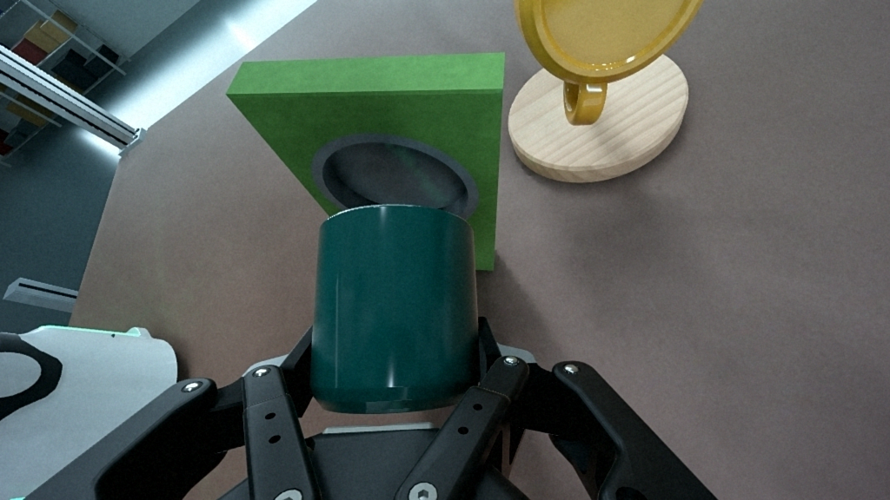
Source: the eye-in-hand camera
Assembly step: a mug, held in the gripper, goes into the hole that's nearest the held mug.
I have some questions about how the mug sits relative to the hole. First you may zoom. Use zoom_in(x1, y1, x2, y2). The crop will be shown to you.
zoom_in(220, 0, 620, 400)
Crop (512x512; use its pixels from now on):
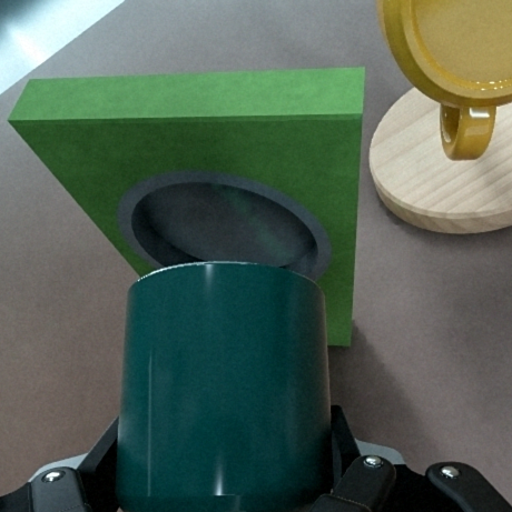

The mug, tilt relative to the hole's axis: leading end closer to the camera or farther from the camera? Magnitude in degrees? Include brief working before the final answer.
If it were straight, the mug would be seen about 65° from end-on
It's seen about 70° from end-on
Its back end leans 70 - 65 = 5° farther from the camera, so its leading end points closer to the camera
Answer: Closer, 5°

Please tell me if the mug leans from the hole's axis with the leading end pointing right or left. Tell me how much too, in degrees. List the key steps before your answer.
Leading end at (228, 301)
50 mm back along its center line: (228, 437)
If it were straight, that would be at (203, 435)
The difference has a component of 25.8 px right
At about 2.98 px/mm, that's 25.8 / 2.98 = 8.7 mm
Its back end leans asin(8.7 / 50) = 10° that way, so its leading end points left
Answer: Left, 10°

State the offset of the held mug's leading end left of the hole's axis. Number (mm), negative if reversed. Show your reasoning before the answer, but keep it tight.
Leading end at (228, 301), hole at (226, 247)
Gap along the axis ≈ 26.7 mm
Pushed straight in, it lands at (240, 242)
Its miss has a component of 12.6 px right
Scale that way ≈ 2.47 px/mm
Offset = 12.6 / 2.47 = 5.1 mm
Answer: -5.1

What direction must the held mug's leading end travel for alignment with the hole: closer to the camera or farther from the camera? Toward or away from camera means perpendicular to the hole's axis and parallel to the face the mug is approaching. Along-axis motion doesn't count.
Farther

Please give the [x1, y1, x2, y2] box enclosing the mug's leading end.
[127, 260, 323, 327]

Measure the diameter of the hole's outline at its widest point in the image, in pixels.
191 px

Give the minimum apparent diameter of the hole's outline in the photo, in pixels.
102 px

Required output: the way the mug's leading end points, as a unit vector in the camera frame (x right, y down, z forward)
[-0.04, -0.96, 0.29]
